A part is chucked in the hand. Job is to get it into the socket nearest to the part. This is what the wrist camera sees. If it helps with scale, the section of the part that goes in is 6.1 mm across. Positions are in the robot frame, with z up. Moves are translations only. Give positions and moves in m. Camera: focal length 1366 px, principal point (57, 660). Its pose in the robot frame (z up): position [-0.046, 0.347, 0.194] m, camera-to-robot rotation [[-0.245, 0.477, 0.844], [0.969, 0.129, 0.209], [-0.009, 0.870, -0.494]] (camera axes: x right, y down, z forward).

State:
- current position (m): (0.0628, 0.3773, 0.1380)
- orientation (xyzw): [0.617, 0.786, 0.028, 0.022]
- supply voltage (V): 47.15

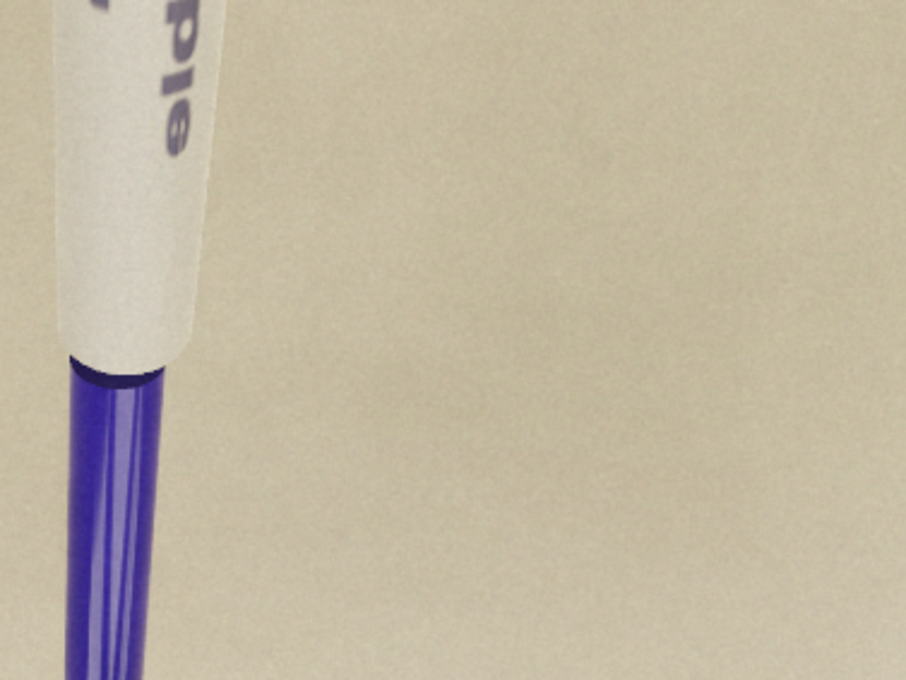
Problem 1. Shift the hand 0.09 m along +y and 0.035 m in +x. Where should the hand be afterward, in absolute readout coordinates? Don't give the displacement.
(0.0978, 0.4673, 0.1380)
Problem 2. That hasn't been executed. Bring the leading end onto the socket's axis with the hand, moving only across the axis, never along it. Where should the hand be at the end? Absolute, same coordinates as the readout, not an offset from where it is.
(0.0627, 0.3777, 0.1373)
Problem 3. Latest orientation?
[0.617, 0.786, 0.028, 0.022]
